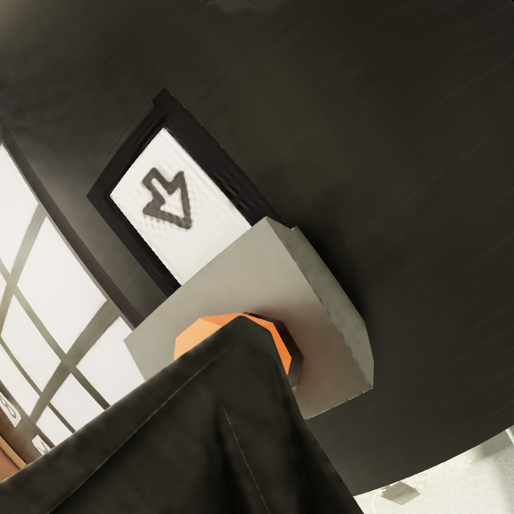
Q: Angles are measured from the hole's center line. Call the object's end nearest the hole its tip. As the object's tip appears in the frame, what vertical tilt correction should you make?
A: Tip tilted up
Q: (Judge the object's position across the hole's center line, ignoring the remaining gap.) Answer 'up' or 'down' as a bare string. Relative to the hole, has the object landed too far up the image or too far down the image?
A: up
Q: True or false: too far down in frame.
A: False
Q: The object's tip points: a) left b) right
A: b
